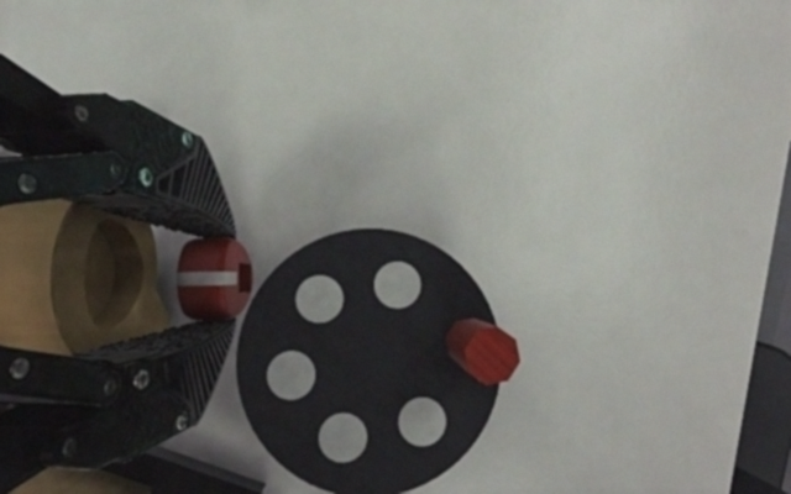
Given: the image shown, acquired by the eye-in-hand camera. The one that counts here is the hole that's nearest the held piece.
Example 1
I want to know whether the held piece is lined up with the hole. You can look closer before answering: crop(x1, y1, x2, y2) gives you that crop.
crop(60, 130, 310, 380)
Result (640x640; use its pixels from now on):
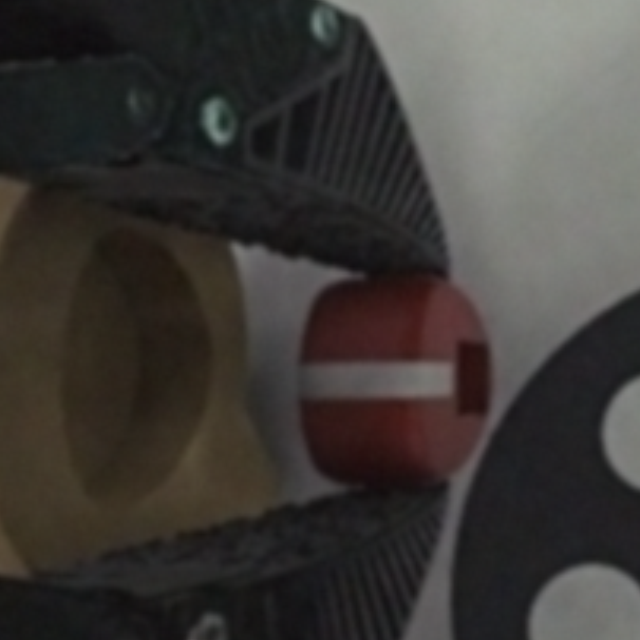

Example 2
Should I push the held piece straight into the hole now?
No. Tilt the held piece's back end 6 degrees away from the camera, pivoting on its leading end. Shift the held piece 2 mm up in the image and 25 mm toward the camera. Then push it straight in.

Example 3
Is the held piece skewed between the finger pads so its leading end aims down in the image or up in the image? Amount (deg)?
0 degrees
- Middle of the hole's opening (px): (141, 367)
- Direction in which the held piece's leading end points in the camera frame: [-1.00, 0.02, 0.06]
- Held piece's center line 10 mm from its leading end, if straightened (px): (408, 381)
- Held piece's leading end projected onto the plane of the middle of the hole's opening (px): (227, 380)
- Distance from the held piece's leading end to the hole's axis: 25 mm
